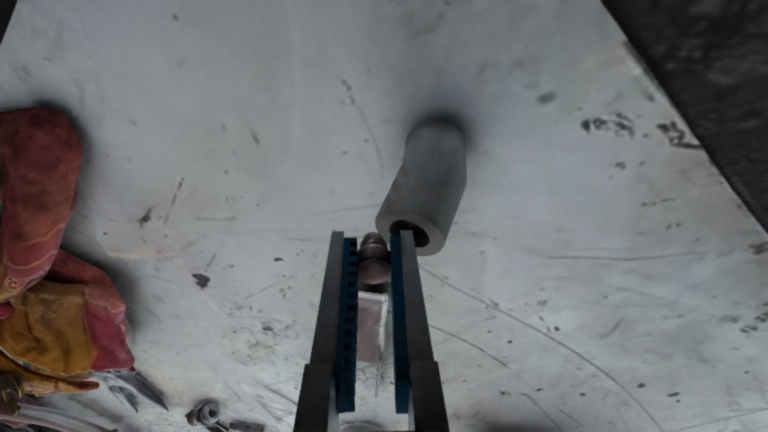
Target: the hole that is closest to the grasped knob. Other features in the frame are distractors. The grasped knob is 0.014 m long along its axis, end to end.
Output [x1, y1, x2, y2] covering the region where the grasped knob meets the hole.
[280, 150, 450, 320]
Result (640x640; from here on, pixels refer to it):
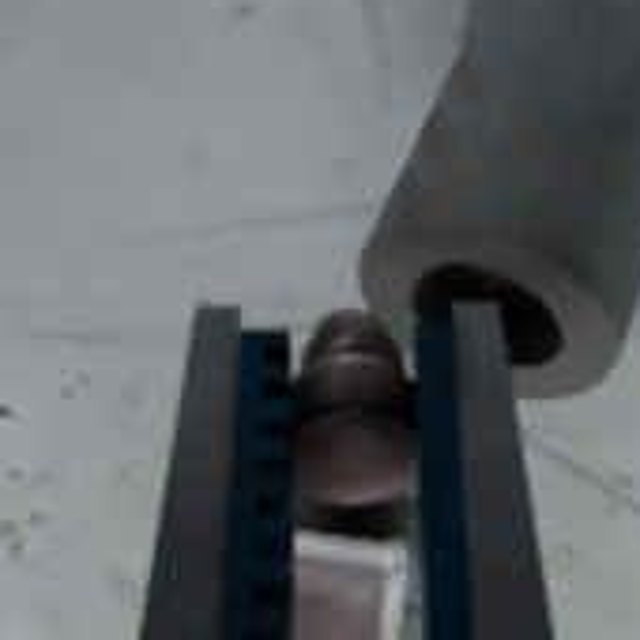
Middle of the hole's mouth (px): (484, 316)
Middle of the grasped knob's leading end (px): (351, 340)
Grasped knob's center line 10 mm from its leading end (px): (351, 423)
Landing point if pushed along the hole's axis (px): (398, 241)
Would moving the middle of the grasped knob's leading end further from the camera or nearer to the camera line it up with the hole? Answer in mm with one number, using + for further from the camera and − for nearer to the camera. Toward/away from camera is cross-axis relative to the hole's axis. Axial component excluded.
5.3
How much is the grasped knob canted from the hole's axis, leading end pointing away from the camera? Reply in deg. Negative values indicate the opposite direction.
20
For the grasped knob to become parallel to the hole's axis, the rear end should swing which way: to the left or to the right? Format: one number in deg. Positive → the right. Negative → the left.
-17
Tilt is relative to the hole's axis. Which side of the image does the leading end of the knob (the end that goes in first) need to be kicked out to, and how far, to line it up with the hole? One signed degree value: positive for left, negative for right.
-17°
